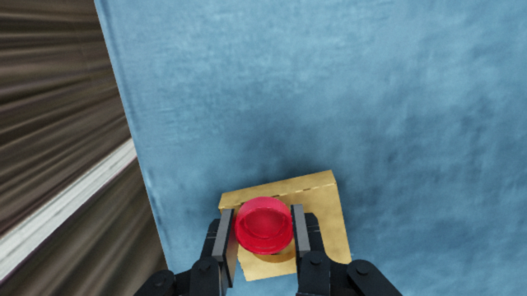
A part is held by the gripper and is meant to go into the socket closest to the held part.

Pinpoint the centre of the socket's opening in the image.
(275, 241)
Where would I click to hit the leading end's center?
(264, 218)
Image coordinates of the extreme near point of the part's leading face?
(264, 195)
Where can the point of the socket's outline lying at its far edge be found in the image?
(274, 263)
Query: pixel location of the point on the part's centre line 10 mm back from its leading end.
(264, 229)
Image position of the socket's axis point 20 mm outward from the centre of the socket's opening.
(275, 265)
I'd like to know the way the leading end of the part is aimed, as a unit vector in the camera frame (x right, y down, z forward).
[0.01, -0.40, 0.91]
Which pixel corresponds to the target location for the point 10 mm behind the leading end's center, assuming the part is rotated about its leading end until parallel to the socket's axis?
(263, 229)
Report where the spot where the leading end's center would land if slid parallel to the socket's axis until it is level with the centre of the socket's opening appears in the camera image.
(264, 210)
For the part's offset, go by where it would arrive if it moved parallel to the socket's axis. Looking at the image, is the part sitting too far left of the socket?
Yes
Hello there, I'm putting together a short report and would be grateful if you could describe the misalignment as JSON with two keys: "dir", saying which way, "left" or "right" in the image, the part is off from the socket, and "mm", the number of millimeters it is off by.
{"dir": "left", "mm": 7}
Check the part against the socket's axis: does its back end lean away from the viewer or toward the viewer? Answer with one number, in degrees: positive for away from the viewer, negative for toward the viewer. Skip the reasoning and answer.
+0.8
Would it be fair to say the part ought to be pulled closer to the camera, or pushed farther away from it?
pushed
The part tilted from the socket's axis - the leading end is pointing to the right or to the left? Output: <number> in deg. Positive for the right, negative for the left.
-1.1
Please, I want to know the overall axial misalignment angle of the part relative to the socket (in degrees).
1.4 degrees
